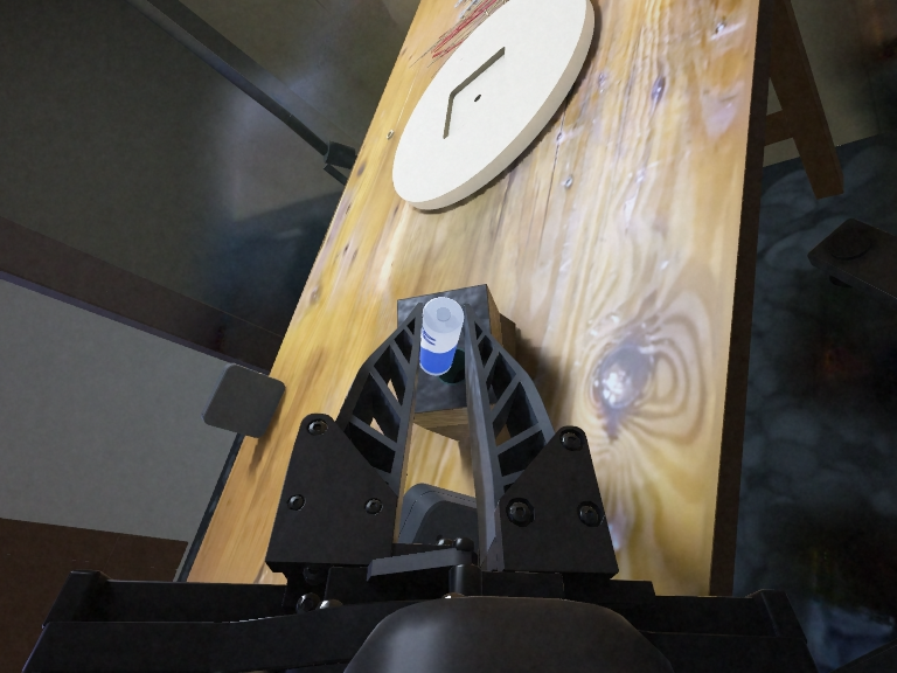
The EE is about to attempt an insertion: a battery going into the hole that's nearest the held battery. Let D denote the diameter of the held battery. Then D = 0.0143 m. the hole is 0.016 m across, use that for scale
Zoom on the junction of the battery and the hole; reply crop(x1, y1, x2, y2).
crop(350, 270, 540, 460)
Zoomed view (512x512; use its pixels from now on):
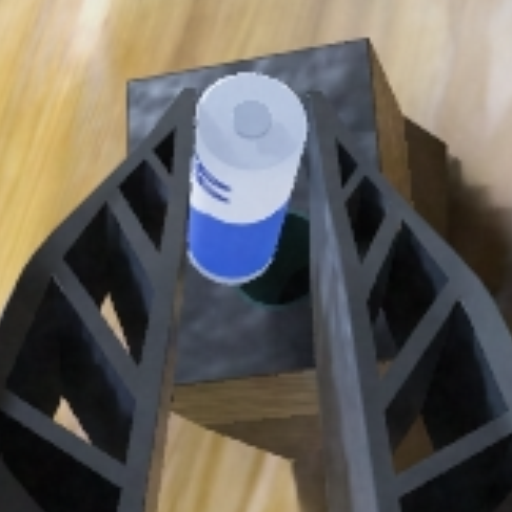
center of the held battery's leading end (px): (230, 243)
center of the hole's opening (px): (278, 258)
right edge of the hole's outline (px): (325, 254)
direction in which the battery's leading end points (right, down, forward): [-0.08, 0.36, 0.93]
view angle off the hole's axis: 23°
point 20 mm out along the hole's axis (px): (243, 220)
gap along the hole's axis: 6.3 mm
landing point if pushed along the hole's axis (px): (241, 254)

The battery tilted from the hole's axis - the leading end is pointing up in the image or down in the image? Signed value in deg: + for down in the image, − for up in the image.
1

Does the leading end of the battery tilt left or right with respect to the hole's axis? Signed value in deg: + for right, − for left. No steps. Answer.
-20

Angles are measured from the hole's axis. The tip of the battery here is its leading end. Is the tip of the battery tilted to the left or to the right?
The tip is tilted to the left.
